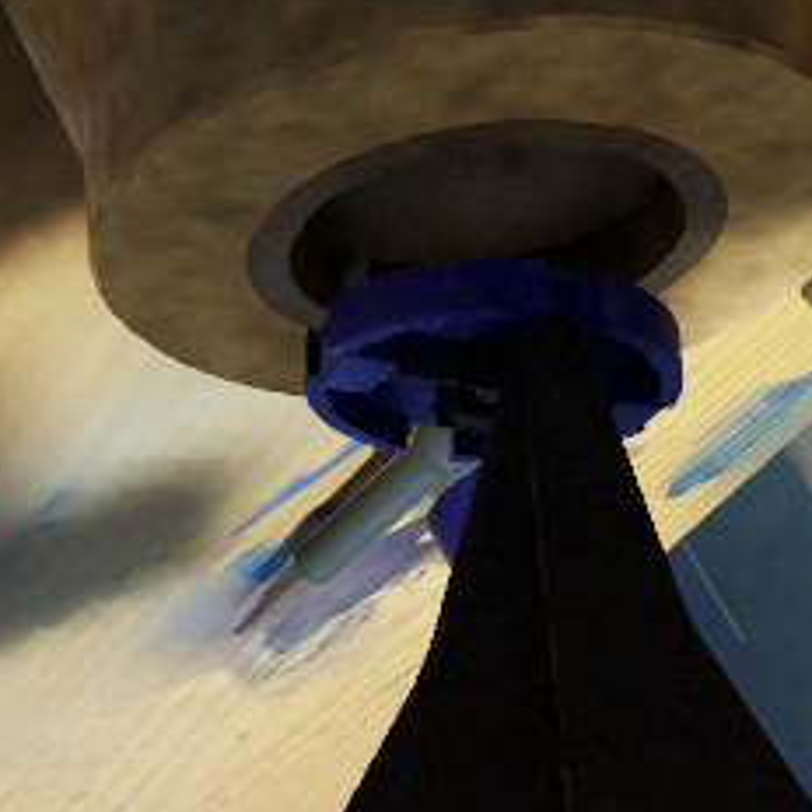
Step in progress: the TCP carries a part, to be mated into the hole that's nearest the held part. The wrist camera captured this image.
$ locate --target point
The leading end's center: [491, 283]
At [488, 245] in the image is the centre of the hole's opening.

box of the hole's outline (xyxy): [288, 143, 685, 332]
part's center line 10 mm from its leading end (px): [494, 408]
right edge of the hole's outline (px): [687, 217]
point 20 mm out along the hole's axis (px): [524, 498]
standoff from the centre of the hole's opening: 3 mm
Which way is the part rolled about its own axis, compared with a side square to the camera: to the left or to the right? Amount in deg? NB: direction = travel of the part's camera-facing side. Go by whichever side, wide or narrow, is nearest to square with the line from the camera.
right, 24°
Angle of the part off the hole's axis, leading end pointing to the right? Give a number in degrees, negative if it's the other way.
6
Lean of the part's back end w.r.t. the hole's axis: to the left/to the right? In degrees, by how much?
left, 6°
